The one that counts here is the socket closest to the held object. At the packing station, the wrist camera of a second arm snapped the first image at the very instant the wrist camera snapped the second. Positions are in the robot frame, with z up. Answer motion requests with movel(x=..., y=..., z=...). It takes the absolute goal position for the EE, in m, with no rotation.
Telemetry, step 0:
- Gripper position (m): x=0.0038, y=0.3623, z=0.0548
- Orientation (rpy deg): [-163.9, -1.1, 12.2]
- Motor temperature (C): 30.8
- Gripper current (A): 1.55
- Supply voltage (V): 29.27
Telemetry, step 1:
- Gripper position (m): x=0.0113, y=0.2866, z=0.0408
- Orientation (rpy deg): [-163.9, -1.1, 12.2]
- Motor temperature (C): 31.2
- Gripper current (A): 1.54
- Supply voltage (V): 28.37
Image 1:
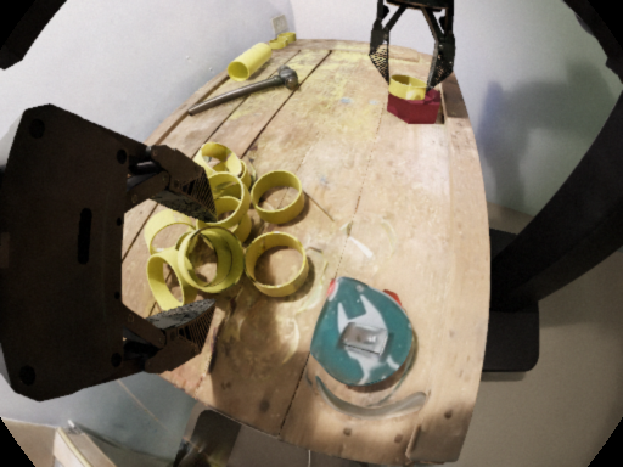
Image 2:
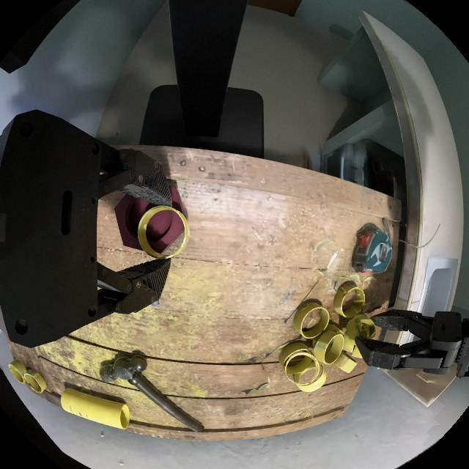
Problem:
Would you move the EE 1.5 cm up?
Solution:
movel(x=0.0113, y=0.2866, z=0.0558)
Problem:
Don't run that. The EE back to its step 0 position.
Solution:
movel(x=0.0038, y=0.3623, z=0.0548)
